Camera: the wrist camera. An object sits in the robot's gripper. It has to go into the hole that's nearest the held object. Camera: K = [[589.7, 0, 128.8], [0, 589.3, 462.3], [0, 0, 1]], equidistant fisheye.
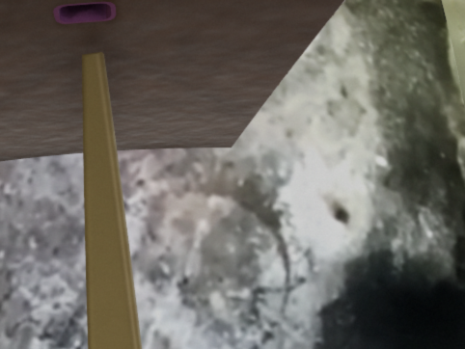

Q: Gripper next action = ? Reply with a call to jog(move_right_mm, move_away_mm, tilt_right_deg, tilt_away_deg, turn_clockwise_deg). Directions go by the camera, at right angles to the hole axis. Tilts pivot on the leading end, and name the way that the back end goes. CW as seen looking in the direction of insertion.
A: jog(-0.6, -7.9, -1, -8, 11)
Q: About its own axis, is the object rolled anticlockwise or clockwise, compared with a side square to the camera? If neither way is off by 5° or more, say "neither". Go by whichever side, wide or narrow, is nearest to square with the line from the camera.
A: Anticlockwise
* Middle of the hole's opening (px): (84, 13)
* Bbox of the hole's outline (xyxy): [57, 2, 111, 23]
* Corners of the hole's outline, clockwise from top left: (57, 6), (110, 2), (111, 19), (60, 23)
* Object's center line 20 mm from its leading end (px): (104, 212)
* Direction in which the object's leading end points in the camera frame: [-0.07, -0.91, -0.40]
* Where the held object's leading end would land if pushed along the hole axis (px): (92, 41)
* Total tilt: 9°
